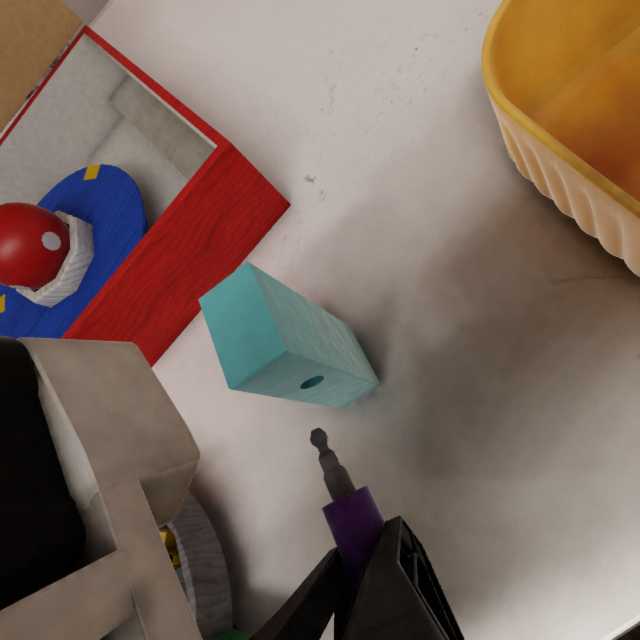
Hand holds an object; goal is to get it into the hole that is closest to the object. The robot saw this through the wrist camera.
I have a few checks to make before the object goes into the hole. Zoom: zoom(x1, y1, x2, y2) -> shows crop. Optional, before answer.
zoom(230, 370, 400, 540)
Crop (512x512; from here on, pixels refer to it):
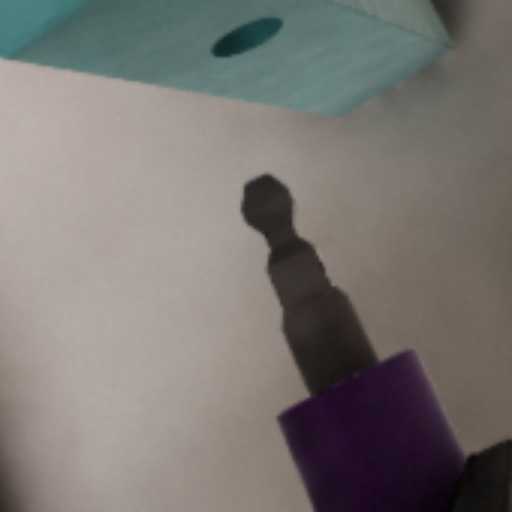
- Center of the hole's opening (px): (247, 37)
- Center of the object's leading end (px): (257, 179)
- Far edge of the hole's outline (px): (251, 49)
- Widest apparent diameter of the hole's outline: 78 px
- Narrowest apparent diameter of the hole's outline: 25 px
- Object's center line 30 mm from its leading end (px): (364, 423)
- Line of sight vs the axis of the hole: 71°

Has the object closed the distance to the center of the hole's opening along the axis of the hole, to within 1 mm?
No
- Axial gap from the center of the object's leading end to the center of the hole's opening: 20 mm
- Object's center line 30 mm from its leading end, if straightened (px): (362, 424)
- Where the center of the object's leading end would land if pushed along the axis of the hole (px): (196, 37)

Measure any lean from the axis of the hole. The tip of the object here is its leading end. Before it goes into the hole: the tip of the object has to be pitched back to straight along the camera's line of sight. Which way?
Away from the lens

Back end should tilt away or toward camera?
toward

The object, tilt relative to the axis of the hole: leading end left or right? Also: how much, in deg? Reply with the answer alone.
0°

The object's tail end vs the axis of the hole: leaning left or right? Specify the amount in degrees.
0°

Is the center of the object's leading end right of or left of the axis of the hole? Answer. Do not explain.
Left

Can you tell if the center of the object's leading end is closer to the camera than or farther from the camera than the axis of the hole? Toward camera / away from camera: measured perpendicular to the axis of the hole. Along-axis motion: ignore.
Closer

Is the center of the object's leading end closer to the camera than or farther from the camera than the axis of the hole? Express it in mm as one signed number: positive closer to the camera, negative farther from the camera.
8
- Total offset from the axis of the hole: 10 mm
